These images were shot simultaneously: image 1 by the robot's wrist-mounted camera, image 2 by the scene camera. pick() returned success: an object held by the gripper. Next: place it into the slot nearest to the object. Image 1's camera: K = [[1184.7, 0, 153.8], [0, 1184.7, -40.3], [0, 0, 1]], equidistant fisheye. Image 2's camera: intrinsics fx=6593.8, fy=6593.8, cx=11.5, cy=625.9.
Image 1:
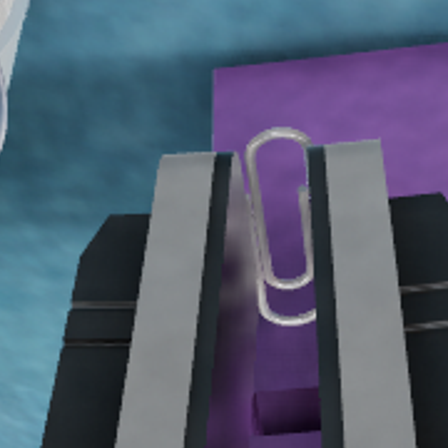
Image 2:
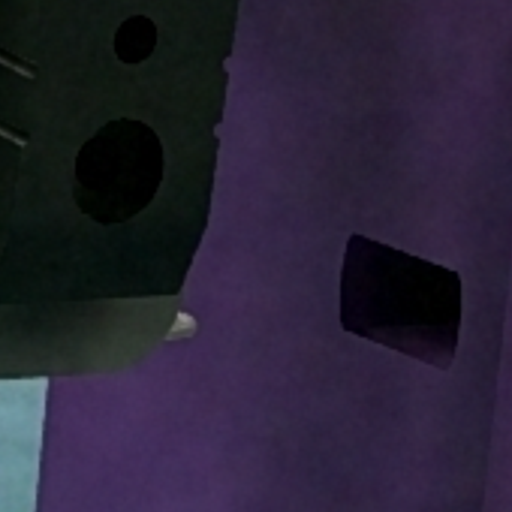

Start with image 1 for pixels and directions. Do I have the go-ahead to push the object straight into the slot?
Not yet. Twist the object 3 degrees clockwise, as seen from its rear end. Then slide it straight in.
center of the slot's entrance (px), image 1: [303, 409]
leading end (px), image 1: [296, 323]
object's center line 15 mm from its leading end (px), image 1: [284, 231]
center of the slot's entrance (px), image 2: [399, 301]
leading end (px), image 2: [186, 320]
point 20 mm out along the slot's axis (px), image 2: [141, 314]
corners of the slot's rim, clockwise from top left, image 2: [346, 229], [465, 275], [454, 374], [335, 326]
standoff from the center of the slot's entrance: 16.2 mm
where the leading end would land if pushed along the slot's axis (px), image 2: [393, 309]
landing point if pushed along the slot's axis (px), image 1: [307, 404]

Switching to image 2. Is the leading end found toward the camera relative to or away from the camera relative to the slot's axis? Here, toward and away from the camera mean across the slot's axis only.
away
